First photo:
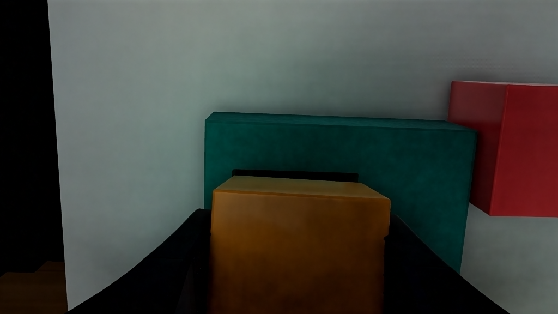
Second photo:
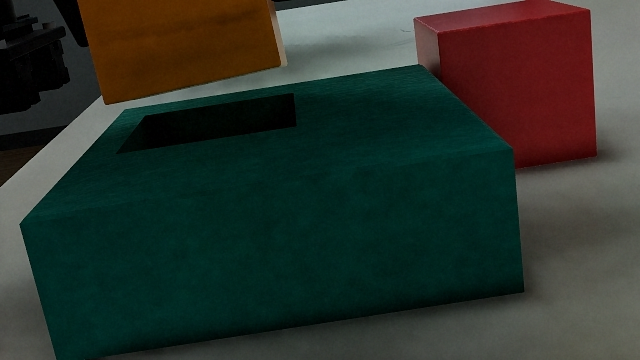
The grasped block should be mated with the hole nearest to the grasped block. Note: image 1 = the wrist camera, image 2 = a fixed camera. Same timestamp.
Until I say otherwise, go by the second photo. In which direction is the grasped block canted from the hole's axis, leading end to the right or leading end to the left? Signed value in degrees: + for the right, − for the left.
3
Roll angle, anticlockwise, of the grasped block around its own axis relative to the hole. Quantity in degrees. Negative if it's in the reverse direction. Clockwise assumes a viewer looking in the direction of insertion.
-1
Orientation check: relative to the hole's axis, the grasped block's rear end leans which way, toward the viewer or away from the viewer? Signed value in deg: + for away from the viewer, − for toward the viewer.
9
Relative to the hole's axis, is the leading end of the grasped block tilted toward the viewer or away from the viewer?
Toward
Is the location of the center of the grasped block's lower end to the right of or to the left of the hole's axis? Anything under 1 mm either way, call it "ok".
ok
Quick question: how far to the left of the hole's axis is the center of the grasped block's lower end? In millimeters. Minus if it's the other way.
0
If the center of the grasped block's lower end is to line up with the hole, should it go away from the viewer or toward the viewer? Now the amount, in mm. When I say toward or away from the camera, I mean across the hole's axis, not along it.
0 mm
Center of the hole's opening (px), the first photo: [293, 231]
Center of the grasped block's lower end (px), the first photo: [294, 242]
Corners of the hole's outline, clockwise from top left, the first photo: [232, 169], [359, 173], [350, 289], [229, 286]
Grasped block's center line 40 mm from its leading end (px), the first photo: [296, 282]
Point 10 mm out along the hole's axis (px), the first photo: [295, 242]
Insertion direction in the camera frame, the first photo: [-0.04, -0.20, 0.98]
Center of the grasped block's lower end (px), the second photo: [205, 84]
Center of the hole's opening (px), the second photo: [213, 120]
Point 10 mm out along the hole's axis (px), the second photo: [205, 80]
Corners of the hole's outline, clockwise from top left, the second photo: [145, 115], [294, 92], [296, 126], [115, 154]
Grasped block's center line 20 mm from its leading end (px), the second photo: [185, 2]
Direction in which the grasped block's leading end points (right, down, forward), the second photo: [0.22, 0.97, 0.14]
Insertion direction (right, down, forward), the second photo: [0.15, 0.95, 0.29]
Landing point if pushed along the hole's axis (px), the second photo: [212, 120]
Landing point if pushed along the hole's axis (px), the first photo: [292, 232]
